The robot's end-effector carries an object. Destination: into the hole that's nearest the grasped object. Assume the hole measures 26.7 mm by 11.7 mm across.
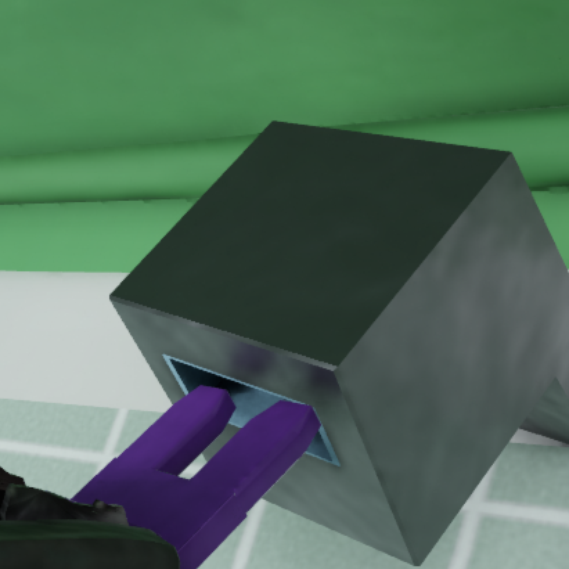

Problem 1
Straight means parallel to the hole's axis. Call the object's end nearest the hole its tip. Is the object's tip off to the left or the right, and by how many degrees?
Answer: The right, 5°
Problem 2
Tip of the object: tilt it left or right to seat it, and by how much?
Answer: Left by 5°
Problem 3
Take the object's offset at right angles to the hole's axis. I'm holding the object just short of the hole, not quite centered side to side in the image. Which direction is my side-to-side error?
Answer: Rightward.
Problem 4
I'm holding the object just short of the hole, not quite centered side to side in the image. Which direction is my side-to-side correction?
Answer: Leftward.
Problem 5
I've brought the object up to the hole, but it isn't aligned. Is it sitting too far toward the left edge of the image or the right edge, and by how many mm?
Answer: The right edge, 0.7 mm
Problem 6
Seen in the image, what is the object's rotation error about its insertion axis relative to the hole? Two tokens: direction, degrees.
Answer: anticlockwise 12
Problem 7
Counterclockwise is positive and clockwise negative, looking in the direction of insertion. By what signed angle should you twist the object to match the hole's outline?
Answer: -12°
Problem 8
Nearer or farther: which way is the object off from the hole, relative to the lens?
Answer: Nearer
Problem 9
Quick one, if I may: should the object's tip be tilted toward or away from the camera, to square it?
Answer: Toward
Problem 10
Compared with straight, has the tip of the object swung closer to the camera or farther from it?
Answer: farther
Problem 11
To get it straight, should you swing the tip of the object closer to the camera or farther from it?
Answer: closer
